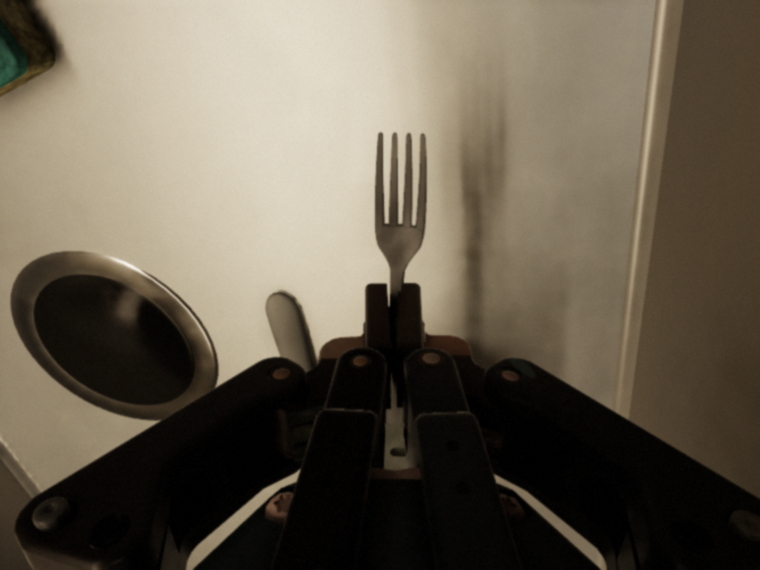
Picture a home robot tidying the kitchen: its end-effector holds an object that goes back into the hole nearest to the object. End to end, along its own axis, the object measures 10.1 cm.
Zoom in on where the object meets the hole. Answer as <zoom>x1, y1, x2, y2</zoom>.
<zoom>350, 370, 450, 470</zoom>
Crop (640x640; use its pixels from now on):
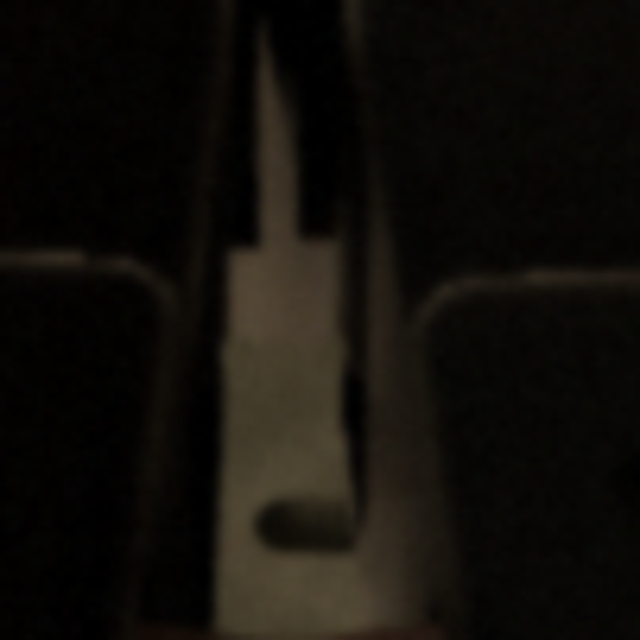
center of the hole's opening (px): [322, 525]
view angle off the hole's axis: 41°
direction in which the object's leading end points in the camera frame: [0.00, 0.89, 0.46]
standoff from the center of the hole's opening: 12 mm
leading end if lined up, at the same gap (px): [292, 374]
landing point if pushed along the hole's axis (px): [313, 486]
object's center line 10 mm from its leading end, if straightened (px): [257, 205]
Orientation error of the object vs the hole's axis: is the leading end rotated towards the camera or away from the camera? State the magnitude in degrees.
2° towards
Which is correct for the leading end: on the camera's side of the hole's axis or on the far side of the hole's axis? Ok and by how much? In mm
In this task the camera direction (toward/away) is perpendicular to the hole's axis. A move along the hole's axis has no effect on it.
3 mm to the far side
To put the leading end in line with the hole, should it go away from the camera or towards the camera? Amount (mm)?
3 mm towards
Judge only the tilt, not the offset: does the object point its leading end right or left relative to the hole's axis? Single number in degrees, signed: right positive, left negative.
-10
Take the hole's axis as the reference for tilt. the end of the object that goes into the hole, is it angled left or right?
left
